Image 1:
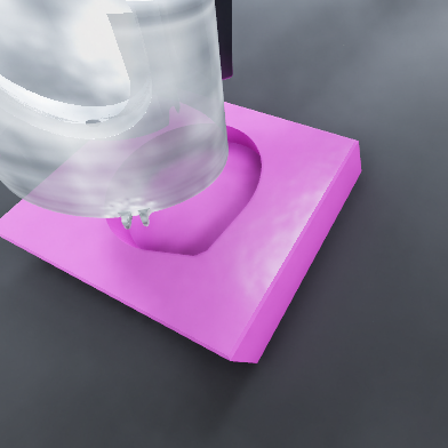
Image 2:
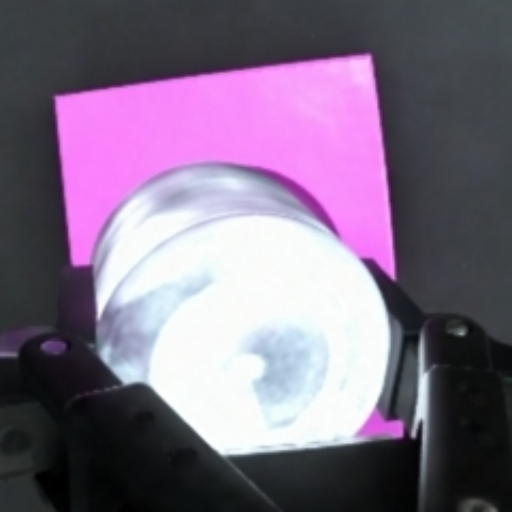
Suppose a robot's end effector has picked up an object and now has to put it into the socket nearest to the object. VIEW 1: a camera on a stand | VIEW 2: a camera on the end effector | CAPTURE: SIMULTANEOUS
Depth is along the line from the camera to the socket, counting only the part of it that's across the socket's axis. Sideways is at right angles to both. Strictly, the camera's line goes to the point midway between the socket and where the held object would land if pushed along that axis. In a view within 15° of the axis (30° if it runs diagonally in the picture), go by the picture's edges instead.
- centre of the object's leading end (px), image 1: x=128, y=149
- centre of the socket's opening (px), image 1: x=185, y=183
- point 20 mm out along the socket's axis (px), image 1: x=147, y=147
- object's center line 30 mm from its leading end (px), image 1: x=84, y=51
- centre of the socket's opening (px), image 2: x=229, y=284
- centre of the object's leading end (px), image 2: x=200, y=286
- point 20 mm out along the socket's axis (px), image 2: x=219, y=294
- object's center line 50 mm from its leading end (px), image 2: x=239, y=378
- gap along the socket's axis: 22 mm
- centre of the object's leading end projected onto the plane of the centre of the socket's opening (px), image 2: x=214, y=275
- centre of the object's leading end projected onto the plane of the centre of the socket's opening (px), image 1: x=172, y=189
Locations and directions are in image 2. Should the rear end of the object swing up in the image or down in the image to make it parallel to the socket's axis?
up
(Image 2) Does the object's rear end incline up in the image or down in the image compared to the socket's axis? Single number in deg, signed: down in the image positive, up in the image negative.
13
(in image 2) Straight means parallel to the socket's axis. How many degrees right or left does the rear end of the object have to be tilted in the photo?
18° left.
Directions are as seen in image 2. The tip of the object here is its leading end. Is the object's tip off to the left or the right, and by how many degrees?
The left, 18°
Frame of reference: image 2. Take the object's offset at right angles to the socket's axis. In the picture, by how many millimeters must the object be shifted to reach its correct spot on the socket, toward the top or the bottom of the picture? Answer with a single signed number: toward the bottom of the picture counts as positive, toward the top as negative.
+2 mm
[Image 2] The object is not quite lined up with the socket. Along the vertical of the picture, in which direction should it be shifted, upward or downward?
Downward
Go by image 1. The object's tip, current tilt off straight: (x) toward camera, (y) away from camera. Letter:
y
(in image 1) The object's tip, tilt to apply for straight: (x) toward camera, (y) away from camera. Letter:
x
